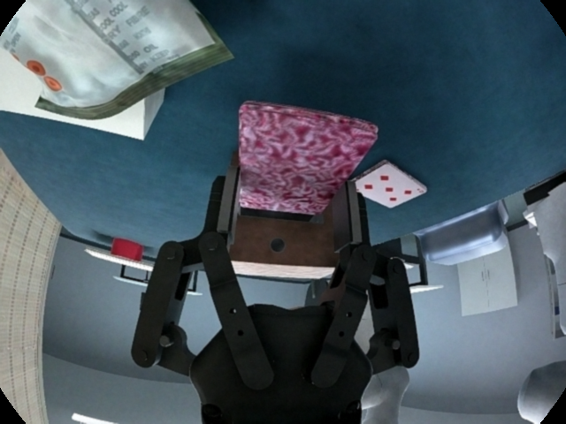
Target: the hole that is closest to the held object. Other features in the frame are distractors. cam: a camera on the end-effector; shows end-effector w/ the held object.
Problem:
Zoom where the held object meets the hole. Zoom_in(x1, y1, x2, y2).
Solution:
zoom_in(190, 90, 360, 260)
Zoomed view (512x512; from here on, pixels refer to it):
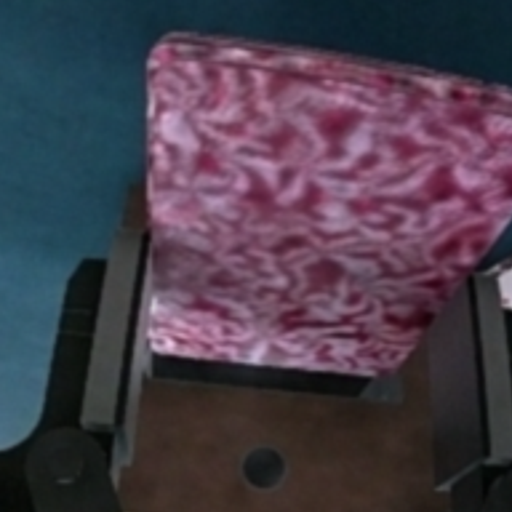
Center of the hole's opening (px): (268, 370)
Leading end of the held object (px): (274, 354)
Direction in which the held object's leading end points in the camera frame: [-0.15, 0.40, 0.90]
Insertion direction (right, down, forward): [-0.17, 0.40, 0.90]
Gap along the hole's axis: 15.0 mm
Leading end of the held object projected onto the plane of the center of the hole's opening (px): (264, 379)
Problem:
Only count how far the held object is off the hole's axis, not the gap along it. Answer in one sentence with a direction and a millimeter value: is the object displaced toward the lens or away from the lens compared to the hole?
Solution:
It is displaced 2.8 mm toward the lens.
